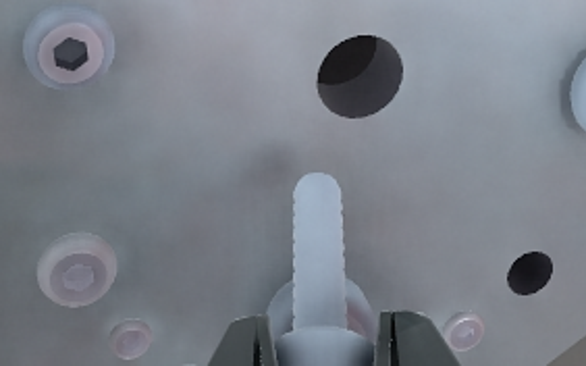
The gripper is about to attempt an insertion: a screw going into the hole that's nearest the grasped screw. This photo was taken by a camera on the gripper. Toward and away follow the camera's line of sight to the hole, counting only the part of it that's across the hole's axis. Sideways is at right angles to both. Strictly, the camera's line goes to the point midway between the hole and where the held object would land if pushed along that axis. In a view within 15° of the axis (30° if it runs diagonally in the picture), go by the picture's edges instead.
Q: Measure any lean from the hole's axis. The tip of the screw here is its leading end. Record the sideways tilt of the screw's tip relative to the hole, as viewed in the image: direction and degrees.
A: Right, 18°
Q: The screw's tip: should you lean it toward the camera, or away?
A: away
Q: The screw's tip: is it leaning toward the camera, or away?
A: toward
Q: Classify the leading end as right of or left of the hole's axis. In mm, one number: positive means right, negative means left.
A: -10.3
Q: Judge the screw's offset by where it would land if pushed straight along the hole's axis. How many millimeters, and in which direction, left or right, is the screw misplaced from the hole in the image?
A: 10.3 mm, left
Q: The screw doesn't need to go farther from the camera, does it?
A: No, it doesn't.
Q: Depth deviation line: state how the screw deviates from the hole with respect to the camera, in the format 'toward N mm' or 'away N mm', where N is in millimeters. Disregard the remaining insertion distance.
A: away 3.0 mm
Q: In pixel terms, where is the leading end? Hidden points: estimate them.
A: (317, 189)
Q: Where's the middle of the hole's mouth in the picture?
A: (360, 77)
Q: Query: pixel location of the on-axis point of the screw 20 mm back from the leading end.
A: (320, 340)
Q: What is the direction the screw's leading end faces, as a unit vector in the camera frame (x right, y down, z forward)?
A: [-0.02, -0.48, 0.88]
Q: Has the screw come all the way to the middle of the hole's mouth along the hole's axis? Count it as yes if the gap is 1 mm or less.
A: no
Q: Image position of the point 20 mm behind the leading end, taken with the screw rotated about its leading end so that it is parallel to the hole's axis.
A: (379, 302)
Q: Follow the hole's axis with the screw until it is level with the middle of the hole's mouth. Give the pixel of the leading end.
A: (295, 148)
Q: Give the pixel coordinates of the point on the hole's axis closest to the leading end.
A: (387, 112)
